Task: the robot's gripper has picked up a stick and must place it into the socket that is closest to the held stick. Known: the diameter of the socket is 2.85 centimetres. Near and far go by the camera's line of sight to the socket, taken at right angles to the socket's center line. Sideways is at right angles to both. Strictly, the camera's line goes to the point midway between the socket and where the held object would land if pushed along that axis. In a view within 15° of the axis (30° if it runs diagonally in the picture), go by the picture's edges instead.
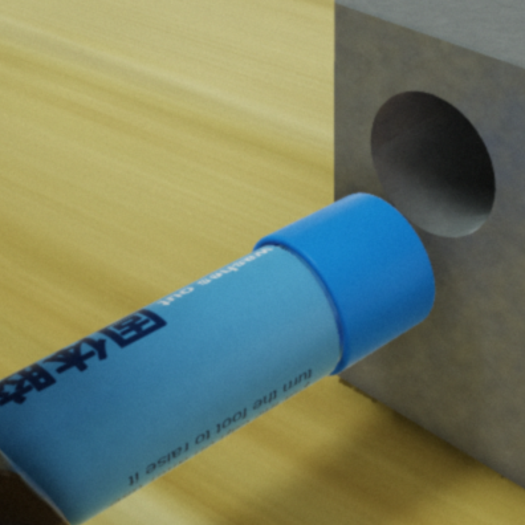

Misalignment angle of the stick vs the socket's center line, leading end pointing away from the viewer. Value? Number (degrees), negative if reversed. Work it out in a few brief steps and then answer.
If it were straight, the stick would be seen about 51° from end-on
It's seen about 57° from end-on
Its rear end leans 57 - 51 = 6° away from the viewer, so its leading end points toward the viewer
Final answer: -6

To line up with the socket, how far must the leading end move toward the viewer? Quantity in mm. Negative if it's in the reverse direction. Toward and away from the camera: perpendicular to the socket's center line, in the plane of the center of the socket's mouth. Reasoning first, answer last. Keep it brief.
Leading end at (384,258), socket at (430,165)
Gap along the axis ≈ 10.6 mm
Pushed straight in, it lands at (421,235)
Its miss has a component of 43.2 px away from the viewer
Scale that way ≈ 3.72 px/mm
Offset = 43.2 / 3.72 = 11.6 mm
Final answer: +11.6

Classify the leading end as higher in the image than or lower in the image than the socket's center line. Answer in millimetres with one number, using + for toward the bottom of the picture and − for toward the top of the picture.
+10.1
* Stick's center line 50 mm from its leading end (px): (151,387)
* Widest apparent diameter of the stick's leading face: 145 px
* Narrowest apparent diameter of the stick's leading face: 80 px
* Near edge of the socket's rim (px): (479,134)
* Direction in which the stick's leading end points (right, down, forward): [0.75, -0.37, 0.54]
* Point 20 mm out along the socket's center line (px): (355,208)
